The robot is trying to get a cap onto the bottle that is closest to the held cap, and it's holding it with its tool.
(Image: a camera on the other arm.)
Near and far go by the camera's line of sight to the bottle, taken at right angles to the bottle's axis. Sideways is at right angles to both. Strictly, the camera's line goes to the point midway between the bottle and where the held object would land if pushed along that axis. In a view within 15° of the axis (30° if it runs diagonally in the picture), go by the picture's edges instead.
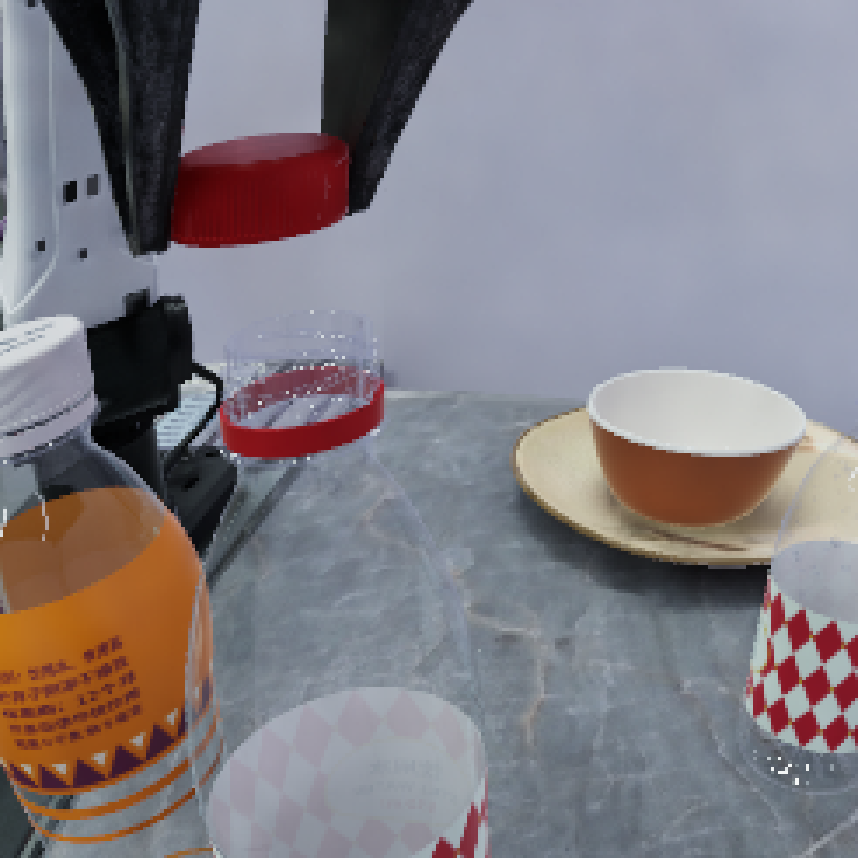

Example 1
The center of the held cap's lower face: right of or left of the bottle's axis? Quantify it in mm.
Left, 6 mm
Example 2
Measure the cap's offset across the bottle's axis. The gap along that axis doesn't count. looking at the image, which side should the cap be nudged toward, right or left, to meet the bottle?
right
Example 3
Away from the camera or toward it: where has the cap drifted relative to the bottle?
Away from it
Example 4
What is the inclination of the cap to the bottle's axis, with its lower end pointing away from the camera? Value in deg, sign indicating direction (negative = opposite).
3
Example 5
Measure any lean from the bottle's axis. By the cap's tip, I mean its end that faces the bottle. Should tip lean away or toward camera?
toward
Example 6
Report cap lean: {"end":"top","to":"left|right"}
{"end":"top","to":"right"}
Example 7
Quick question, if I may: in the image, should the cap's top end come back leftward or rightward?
It should come back 2° leftward.
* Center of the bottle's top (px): x=298, y=331
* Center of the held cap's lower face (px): x=257, y=220
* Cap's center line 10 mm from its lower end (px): x=258, y=163
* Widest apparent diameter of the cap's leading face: 181 px
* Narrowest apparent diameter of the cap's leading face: 43 px
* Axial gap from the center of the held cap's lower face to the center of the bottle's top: 19 mm
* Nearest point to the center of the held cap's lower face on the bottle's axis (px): x=295, y=221
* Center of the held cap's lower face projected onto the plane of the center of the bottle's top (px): x=261, y=327
